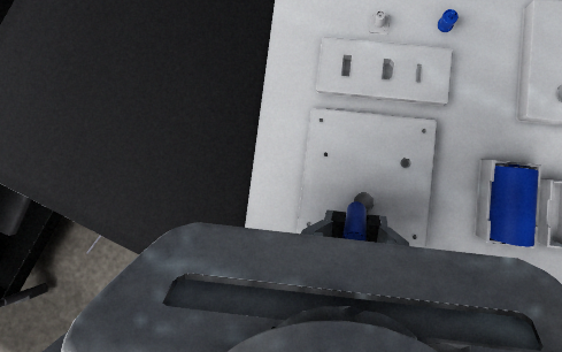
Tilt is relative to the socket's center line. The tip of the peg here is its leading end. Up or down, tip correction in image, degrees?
Down 14°
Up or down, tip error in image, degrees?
Up 14°
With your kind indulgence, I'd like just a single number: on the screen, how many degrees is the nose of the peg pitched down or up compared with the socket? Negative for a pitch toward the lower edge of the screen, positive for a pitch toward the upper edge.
+14°
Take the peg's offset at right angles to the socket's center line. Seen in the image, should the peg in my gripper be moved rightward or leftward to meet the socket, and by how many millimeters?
Rightward, 6.3 mm
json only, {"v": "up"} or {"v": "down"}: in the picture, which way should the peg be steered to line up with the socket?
{"v": "up"}
